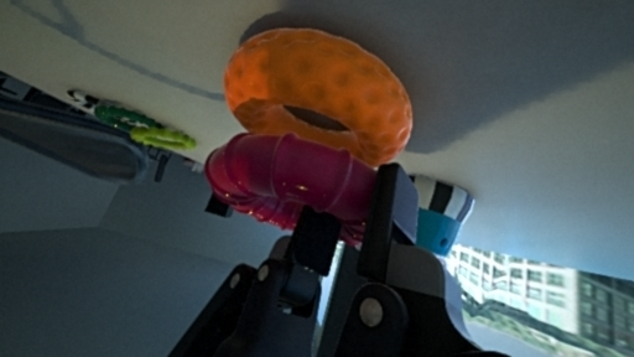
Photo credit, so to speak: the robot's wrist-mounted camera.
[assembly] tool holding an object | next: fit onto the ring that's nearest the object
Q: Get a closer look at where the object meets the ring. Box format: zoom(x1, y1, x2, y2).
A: zoom(140, 0, 440, 300)
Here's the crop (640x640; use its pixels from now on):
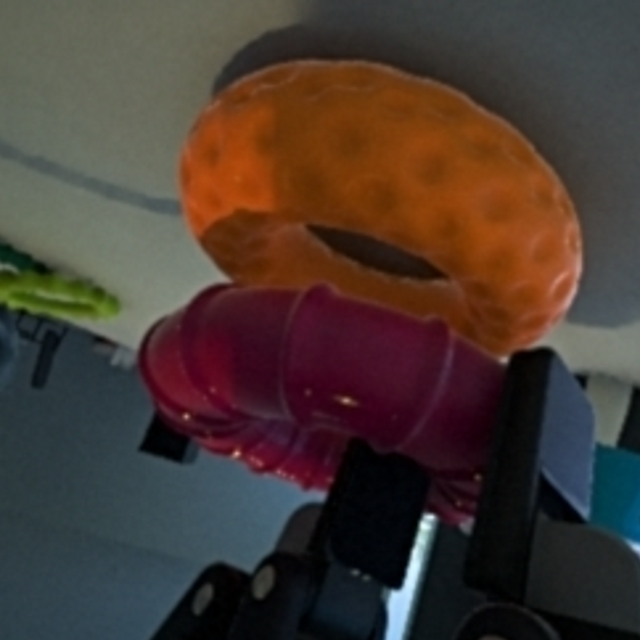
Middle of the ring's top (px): (361, 305)
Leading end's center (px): (363, 384)
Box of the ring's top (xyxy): [197, 190, 529, 367]
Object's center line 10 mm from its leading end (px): (352, 420)
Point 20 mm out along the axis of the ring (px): (334, 386)
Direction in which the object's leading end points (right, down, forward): [0.25, -0.87, 0.42]
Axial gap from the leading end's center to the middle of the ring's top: 14.6 mm
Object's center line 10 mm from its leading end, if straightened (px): (351, 421)
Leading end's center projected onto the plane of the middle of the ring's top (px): (379, 333)
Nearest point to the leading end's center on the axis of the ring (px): (341, 364)

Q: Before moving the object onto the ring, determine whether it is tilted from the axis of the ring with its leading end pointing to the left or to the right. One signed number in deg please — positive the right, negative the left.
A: -0.1

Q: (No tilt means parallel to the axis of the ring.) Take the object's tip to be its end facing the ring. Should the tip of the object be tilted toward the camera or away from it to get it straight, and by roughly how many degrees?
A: Toward the camera, 11.7°

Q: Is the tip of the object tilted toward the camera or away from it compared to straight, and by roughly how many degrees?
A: Away from the camera, 11.7°

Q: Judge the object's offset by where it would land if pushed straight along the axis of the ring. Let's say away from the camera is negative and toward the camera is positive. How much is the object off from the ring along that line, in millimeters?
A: -14.2 mm

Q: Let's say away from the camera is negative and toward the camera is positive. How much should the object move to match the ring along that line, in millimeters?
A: +14.2 mm
